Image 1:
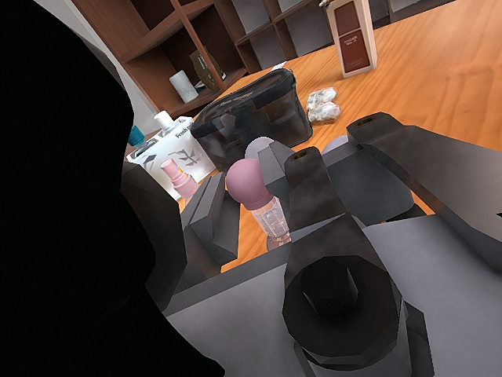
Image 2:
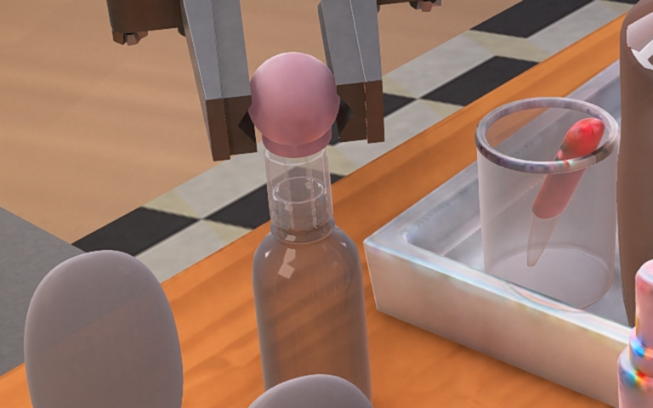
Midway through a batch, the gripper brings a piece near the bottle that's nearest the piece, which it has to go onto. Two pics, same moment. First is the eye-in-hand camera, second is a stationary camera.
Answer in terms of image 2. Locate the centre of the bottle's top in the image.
(295, 150)
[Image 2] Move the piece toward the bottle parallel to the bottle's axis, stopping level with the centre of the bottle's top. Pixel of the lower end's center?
(298, 149)
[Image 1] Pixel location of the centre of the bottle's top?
(263, 203)
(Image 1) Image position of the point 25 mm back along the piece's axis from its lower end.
(238, 163)
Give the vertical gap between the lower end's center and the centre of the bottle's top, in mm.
4.0 mm
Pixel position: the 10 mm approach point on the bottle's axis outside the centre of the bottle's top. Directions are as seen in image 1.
(256, 191)
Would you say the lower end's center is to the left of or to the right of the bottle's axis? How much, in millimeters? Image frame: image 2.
right, 0.8 mm
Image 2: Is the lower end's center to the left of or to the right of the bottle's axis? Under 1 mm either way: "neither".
neither
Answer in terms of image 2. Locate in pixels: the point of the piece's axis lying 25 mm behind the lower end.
(289, 62)
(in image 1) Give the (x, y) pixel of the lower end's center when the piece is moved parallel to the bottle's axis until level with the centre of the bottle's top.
(262, 204)
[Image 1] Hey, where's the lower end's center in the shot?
(259, 199)
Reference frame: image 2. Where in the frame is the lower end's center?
(296, 137)
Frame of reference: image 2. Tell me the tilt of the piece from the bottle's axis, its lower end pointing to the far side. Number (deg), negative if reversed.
+8
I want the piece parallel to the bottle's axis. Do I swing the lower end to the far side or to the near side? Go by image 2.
near side
